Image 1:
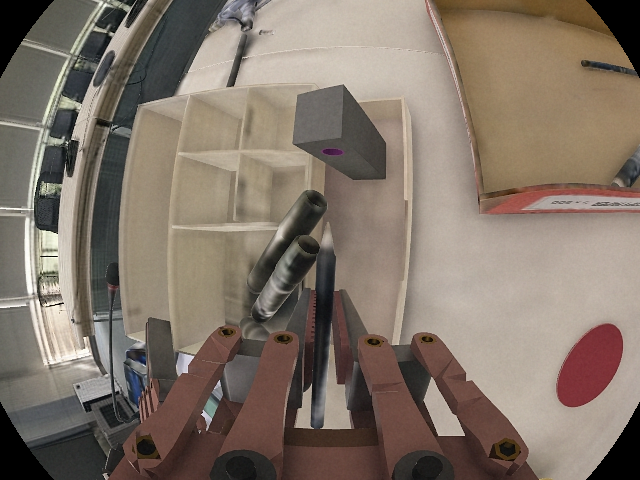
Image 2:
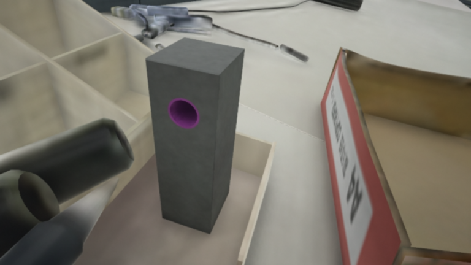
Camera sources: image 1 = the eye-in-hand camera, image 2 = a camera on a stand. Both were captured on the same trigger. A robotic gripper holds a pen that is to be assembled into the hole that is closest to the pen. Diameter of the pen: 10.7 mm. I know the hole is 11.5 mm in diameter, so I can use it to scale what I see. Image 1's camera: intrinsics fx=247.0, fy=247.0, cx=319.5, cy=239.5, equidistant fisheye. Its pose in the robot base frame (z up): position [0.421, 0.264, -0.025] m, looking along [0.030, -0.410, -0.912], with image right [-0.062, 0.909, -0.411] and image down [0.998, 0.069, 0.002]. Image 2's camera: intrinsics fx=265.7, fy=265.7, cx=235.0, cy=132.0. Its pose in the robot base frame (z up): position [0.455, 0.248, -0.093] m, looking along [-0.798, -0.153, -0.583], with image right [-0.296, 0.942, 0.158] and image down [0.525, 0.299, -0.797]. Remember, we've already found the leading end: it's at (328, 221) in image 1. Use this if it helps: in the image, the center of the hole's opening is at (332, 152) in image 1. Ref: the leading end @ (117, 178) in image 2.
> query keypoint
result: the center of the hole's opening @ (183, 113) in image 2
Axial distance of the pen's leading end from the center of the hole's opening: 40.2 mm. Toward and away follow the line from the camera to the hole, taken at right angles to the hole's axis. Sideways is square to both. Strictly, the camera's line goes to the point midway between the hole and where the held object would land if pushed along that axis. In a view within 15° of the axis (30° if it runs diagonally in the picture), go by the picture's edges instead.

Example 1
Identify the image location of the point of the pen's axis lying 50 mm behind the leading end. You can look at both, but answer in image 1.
(323, 310)
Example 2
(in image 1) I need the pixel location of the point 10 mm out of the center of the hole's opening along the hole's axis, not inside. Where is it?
(331, 168)
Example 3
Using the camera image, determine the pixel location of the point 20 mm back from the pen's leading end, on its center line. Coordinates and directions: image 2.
(53, 246)
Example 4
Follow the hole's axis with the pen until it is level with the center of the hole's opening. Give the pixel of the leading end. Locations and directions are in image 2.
(185, 108)
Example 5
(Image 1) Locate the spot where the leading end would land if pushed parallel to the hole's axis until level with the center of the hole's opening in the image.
(332, 150)
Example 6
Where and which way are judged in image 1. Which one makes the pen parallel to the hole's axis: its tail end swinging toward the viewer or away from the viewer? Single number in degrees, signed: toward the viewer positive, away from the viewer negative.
1
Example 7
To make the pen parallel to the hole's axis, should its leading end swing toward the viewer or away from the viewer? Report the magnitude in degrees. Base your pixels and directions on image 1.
Away, 1°
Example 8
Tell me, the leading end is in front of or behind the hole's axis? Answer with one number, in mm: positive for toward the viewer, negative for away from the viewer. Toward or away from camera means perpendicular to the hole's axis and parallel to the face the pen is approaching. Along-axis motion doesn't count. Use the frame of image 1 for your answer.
2.8
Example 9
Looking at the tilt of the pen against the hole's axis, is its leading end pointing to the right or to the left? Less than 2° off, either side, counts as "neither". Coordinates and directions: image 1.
neither
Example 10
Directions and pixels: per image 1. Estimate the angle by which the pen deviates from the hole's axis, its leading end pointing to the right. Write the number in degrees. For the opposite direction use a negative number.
-1
